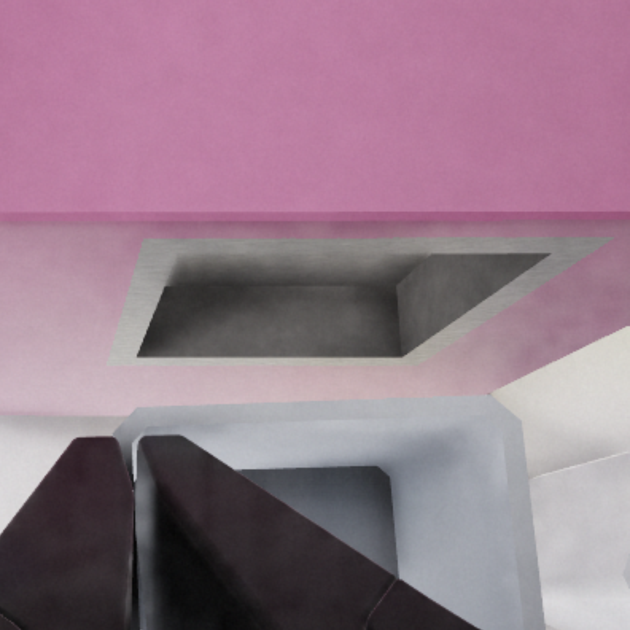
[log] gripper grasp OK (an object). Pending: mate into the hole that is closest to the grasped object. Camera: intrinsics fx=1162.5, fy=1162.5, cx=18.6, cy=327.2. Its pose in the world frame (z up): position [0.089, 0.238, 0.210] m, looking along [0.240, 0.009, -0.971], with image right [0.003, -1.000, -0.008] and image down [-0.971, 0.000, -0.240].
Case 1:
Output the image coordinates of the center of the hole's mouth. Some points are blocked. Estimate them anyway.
(308, 314)
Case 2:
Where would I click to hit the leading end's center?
(278, 433)
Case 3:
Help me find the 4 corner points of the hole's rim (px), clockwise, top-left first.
(177, 253), (551, 253), (402, 357), (136, 357)
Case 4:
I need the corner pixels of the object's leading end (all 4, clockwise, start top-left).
(120, 407), (508, 394), (391, 452), (123, 460)
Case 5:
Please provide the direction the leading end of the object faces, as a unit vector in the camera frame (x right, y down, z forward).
[-0.02, -0.98, 0.22]
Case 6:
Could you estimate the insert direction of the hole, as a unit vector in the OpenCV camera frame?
[0.00, -0.97, 0.24]
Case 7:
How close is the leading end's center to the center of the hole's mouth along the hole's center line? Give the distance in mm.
15.6 mm
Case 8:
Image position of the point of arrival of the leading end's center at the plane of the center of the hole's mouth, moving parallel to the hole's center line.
(271, 297)
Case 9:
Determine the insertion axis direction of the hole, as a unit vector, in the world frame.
[1.00, 0.00, 0.00]
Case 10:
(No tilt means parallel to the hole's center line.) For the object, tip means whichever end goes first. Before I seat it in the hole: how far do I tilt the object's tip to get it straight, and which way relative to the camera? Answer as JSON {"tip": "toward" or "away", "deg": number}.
{"tip": "away", "deg": 2}
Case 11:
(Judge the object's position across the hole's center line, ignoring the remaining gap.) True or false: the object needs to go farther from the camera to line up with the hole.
True
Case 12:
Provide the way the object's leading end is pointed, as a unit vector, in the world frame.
[1.00, 0.02, 0.02]
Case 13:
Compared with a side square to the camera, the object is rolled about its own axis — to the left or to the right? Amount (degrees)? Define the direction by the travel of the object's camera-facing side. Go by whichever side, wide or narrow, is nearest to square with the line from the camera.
8 degrees right
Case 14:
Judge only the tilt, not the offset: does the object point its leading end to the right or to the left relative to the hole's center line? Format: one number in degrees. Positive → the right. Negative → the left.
-1
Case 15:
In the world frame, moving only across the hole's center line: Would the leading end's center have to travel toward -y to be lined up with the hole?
Yes
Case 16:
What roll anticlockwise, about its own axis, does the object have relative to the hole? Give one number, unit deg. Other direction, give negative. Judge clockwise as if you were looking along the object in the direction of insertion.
5
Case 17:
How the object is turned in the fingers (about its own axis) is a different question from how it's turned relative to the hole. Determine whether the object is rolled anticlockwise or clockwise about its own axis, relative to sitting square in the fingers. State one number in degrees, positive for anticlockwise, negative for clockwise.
5
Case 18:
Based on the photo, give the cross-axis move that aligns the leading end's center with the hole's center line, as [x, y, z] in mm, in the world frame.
[0.0, -5.9, -7.7]
